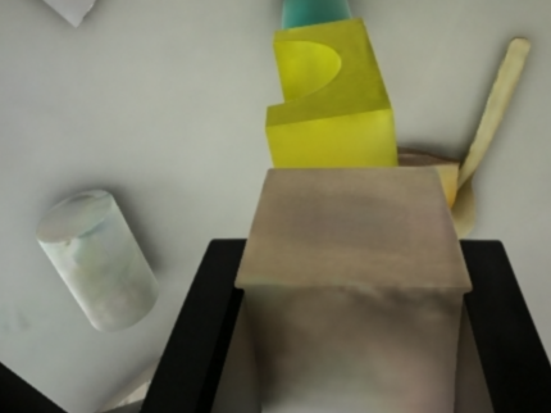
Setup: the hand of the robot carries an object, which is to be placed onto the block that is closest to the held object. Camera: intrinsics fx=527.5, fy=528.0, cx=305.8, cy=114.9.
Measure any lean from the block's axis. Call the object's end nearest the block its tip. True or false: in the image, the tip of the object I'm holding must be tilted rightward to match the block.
False
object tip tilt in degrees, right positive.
4.8
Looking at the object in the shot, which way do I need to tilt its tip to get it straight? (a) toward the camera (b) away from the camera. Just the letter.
a
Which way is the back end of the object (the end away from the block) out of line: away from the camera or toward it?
Toward it
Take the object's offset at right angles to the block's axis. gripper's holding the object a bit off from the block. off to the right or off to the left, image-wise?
to the right
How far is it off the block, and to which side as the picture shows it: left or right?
1.6 mm to the right
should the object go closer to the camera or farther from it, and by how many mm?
farther from the camera, 9.0 mm
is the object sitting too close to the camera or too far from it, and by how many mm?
too close to the camera, 9.0 mm
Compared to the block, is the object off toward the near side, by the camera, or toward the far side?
Toward the near side, 9.0 mm.
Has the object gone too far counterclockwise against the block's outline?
No
